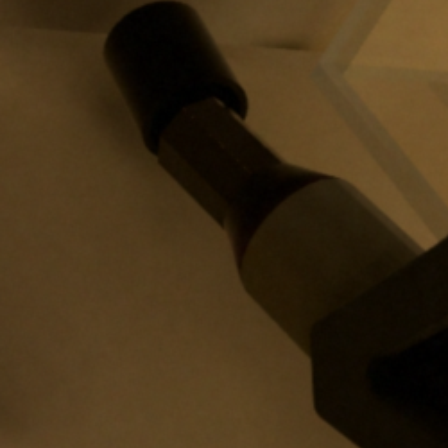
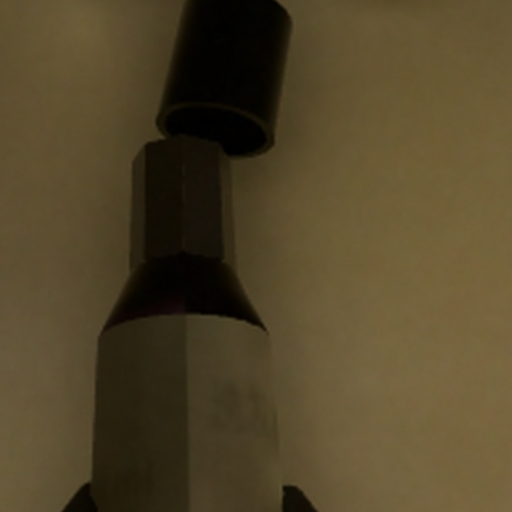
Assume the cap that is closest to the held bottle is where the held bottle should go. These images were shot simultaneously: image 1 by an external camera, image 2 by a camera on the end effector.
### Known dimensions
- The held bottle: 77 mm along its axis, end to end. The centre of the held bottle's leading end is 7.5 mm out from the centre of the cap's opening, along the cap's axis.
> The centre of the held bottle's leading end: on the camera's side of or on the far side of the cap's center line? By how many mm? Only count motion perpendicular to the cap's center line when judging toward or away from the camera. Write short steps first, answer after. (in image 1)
Image 1: leading end at [194, 135], cap at [195, 119]
Image 2: leading end at [181, 162], cap at [214, 132]
Let g be the gap along the axis, d the offset away from image 1's camera, and s the offset to the right in image 1
s ≈ -1.6 mm
In image 1 it looks 2.4 mm out along the axis: 0.74 g + 0.67 d = 2.4
In image 2 it looks -4.6 mm across the axis (right is positive): 0.77 d + 0.63 s = -4.6
Solving: g = 7.5 mm, d = -4.7 mm
Answer: 4.7 mm to the camera's side
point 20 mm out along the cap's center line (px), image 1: [235, 192]
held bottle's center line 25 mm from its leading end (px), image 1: [277, 216]
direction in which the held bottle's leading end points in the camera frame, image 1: [-0.63, -0.54, 0.56]
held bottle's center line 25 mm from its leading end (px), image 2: [183, 301]
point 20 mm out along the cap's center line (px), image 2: [194, 239]
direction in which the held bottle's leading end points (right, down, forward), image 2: [0.00, -0.86, 0.51]
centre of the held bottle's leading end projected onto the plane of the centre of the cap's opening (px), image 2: [189, 122]
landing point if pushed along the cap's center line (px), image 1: [180, 108]
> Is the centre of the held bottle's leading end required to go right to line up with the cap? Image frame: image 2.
yes
